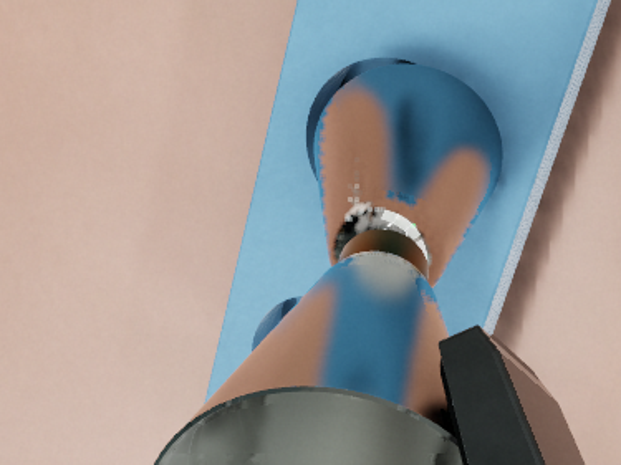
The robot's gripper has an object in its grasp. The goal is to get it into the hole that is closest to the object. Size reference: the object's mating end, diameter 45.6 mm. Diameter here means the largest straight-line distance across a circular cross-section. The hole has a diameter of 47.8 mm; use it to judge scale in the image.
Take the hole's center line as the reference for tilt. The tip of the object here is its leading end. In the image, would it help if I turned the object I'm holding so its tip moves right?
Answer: Yes
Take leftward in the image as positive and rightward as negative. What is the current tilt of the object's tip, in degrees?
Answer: 15°
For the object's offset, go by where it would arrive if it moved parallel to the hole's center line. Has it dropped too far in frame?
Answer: No
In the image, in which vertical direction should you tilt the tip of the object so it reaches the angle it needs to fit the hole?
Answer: Down
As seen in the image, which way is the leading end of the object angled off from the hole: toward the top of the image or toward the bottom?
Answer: top
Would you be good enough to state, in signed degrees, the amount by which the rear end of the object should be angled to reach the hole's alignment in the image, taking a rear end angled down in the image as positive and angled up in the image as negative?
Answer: -4°
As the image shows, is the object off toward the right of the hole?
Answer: Yes
